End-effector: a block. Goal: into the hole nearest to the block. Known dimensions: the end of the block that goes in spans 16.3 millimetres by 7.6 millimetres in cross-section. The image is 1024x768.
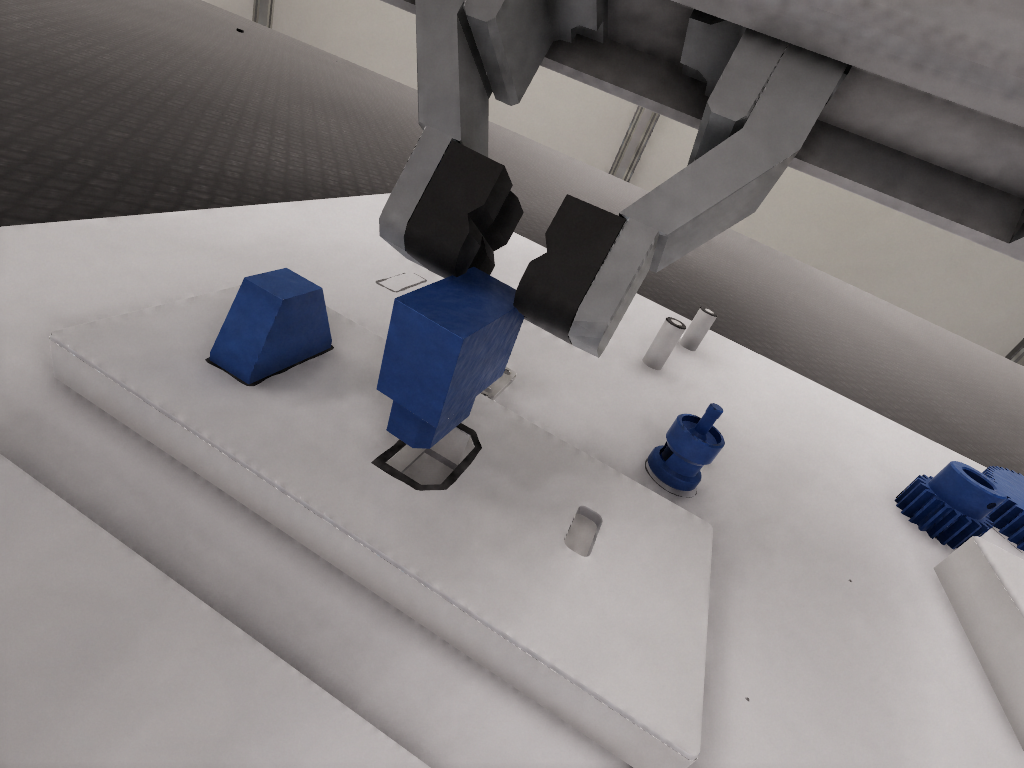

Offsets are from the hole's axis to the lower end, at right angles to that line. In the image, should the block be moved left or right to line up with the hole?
Right

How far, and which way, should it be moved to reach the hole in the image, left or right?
2.4 mm right

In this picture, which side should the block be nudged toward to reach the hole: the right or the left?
It should be nudged toward the right.

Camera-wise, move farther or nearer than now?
Nearer

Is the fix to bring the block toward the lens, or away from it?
Toward the lens, 1.5 mm.

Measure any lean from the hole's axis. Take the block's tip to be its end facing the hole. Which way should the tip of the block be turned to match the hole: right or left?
Left

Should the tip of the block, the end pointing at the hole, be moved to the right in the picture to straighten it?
No

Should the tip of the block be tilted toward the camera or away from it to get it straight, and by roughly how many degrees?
Toward the camera, 4°

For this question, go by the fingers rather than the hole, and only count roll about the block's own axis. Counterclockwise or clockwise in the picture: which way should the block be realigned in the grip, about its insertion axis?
counterclockwise

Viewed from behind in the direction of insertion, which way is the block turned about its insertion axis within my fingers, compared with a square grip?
Clockwise

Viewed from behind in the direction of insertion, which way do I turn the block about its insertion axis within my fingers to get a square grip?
Anticlockwise

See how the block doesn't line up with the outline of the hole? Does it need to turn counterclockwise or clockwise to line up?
counterclockwise
